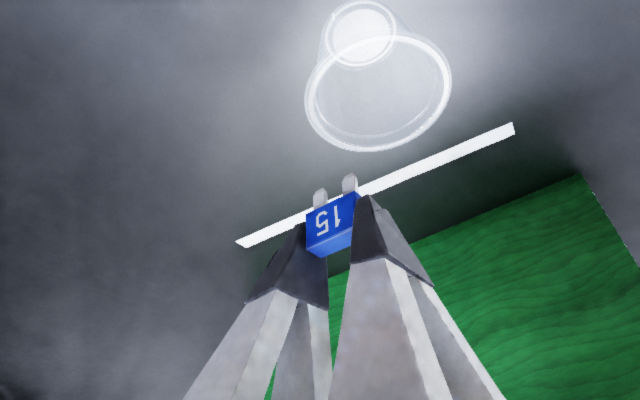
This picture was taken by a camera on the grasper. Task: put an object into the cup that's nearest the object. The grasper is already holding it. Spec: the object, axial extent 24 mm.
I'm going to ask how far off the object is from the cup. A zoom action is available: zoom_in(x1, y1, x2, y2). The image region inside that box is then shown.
zoom_in(140, 0, 520, 380)
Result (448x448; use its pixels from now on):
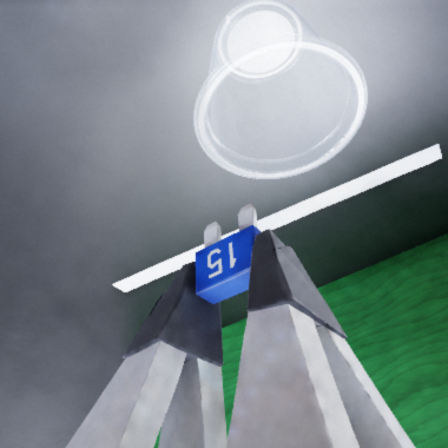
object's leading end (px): (228, 214)
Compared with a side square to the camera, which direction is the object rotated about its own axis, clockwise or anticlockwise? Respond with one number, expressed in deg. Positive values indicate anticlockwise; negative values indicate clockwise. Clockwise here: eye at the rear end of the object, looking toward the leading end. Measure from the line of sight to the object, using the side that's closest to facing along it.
+34.5
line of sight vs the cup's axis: 40.3 degrees
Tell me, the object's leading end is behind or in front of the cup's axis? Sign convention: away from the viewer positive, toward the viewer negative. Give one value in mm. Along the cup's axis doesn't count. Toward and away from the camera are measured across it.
+24
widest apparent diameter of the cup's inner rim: 153 px
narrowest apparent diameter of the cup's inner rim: 117 px
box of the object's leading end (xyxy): [204, 201, 253, 227]
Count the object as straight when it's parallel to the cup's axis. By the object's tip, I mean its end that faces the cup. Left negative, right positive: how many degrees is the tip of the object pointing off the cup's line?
3.7°
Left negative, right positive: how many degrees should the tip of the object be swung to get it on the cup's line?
-3.7°
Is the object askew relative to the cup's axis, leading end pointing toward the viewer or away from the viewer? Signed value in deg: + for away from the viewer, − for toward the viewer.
-1.9
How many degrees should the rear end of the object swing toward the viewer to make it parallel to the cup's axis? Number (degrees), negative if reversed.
+1.9
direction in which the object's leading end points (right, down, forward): [-0.03, -0.80, 0.60]
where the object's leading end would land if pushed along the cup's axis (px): (226, 197)
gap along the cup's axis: 7 mm
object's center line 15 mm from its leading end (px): (231, 259)
